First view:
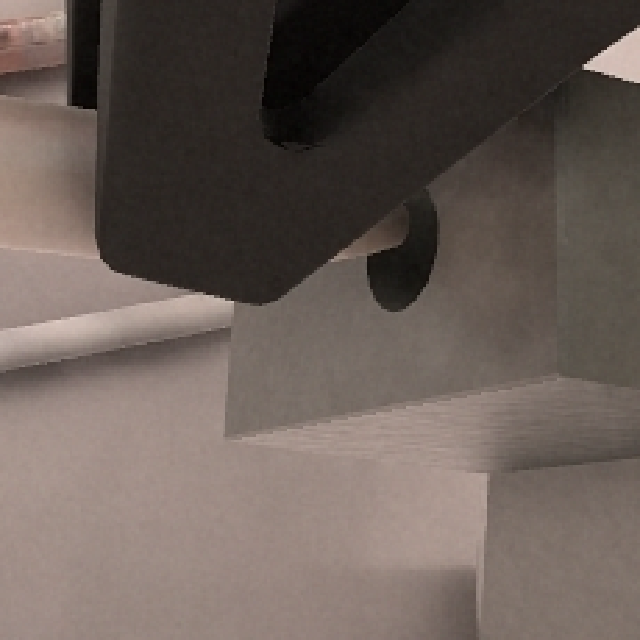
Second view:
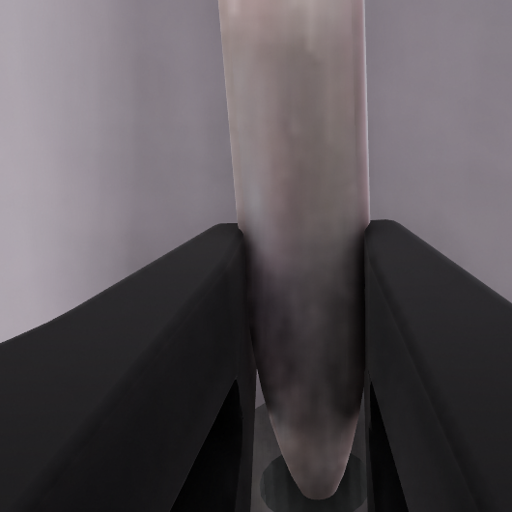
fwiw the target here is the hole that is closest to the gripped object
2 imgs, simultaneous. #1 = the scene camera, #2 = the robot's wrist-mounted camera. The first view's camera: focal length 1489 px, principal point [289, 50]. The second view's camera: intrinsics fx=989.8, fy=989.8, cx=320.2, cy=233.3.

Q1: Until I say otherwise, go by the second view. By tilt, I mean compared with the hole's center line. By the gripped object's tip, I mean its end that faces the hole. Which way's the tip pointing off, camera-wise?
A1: Toward the camera.

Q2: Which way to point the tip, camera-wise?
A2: Away from the camera.

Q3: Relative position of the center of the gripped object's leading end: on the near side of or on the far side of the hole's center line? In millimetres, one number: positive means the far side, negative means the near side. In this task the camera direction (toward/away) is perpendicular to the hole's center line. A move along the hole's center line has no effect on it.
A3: -1.7

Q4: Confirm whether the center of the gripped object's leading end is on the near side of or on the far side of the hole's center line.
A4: near side

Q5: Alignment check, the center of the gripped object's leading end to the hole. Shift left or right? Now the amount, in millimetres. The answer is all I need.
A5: 0.3 mm left
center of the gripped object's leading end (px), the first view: [399, 224]
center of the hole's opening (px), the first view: [401, 246]
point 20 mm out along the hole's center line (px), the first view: [182, 202]
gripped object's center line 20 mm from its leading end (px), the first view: [172, 194]
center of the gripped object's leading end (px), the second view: [318, 488]
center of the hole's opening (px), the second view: [315, 482]
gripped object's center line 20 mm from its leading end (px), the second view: [308, 301]
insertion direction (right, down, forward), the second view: [0.04, 0.88, 0.48]
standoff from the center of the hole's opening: 0.9 mm
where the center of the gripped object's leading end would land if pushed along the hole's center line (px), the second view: [319, 495]
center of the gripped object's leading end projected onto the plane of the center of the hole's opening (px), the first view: [408, 226]
